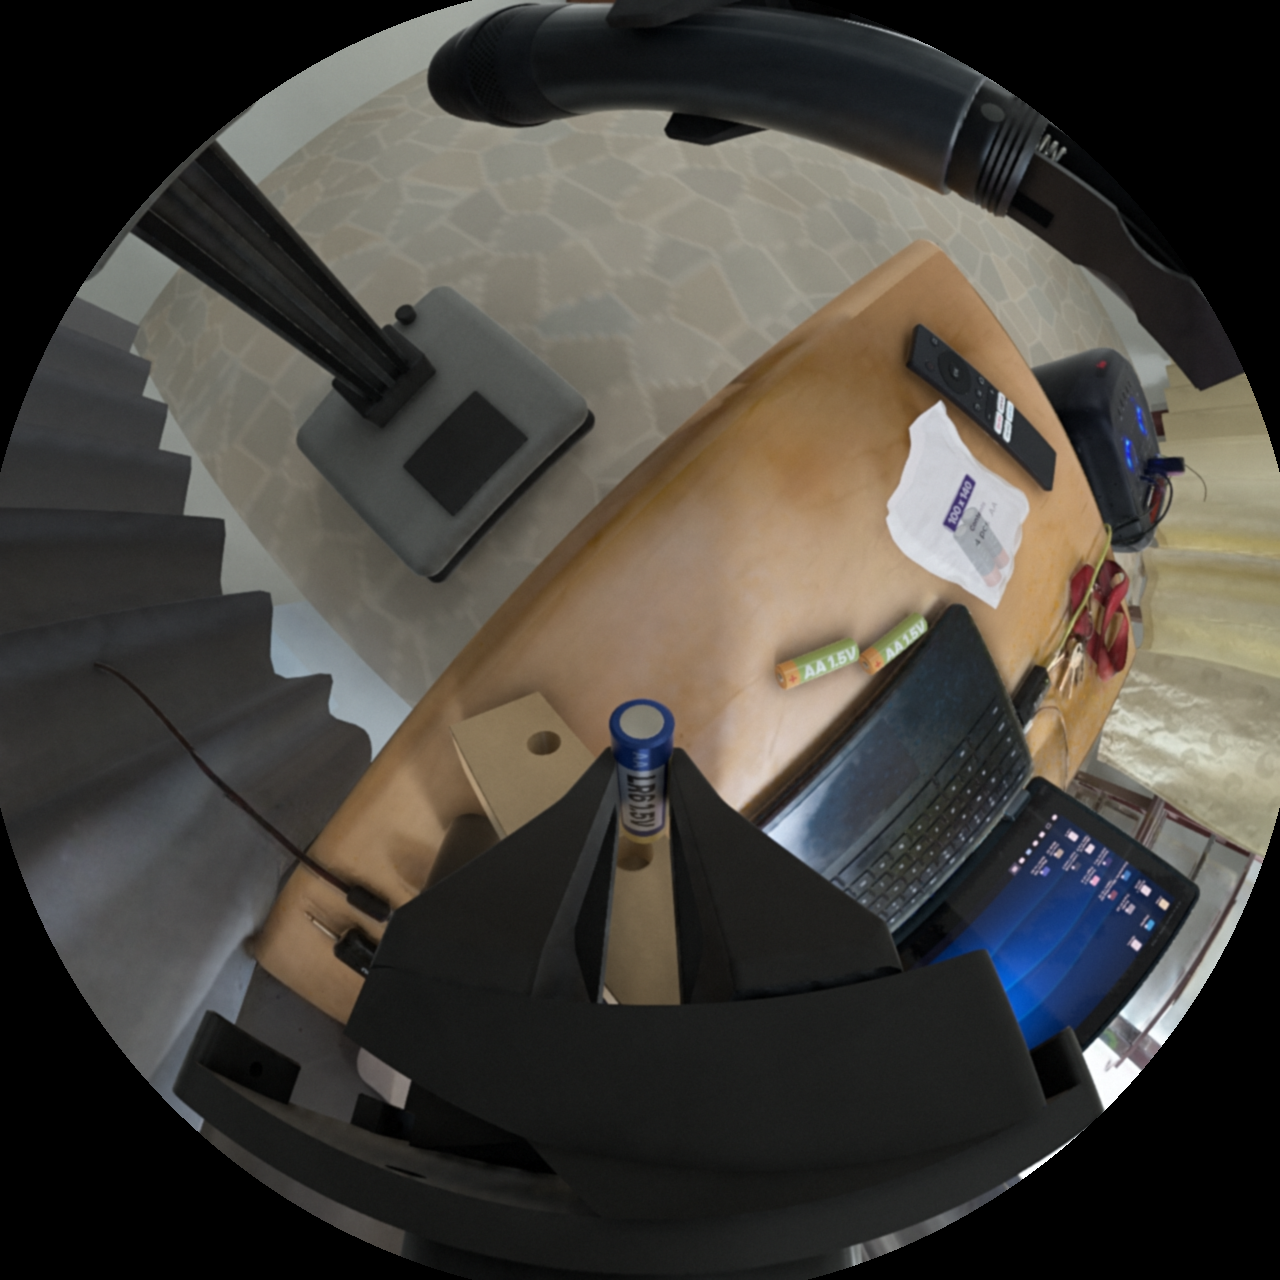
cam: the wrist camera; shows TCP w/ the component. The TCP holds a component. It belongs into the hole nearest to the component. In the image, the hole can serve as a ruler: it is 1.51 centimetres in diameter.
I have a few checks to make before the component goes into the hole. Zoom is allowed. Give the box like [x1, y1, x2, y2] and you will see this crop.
[470, 670, 770, 970]
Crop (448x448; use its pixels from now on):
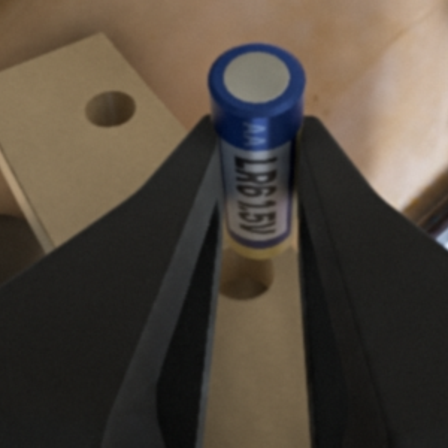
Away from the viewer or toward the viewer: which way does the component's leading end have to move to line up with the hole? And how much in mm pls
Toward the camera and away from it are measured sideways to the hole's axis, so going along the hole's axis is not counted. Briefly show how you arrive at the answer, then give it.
Leading end at (259, 230), hole at (241, 272)
Gap along the axis ≈ 19.9 mm
Pushed straight in, it lands at (259, 279)
Its miss has a component of 7.5 px toward the viewer
Scale that way ≈ 3.66 px/mm
Offset = 7.5 / 3.66 = 2.0 mm
Answer: Away, 2.0 mm
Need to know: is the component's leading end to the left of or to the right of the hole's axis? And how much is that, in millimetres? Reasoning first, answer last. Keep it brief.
Leading end at (259, 230), hole at (241, 272)
Gap along the axis ≈ 19.9 mm
Pushed straight in, it lands at (259, 279)
Its miss has a component of 17.8 px to the right
Scale that way ≈ 4.44 px/mm
Offset = 17.8 / 4.44 = 4.0 mm
Answer: Right, 4.0 mm
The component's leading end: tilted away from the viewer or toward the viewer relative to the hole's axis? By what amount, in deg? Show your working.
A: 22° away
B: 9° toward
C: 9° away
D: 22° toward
If it were straight, the component would be seen about 35° from end-on
It's seen about 26° from end-on
Its back end leans 35 - 26 = 9° toward the viewer, so its leading end points away from the viewer
Answer: C
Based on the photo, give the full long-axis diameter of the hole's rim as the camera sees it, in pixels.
67 px
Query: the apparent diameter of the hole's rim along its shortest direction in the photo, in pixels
55 px
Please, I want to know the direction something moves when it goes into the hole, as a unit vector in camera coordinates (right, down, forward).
[0.01, 0.85, 0.53]
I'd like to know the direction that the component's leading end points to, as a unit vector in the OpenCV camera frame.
[0.02, 0.76, 0.65]
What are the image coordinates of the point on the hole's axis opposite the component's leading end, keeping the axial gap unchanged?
(240, 222)
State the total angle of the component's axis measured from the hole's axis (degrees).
9°
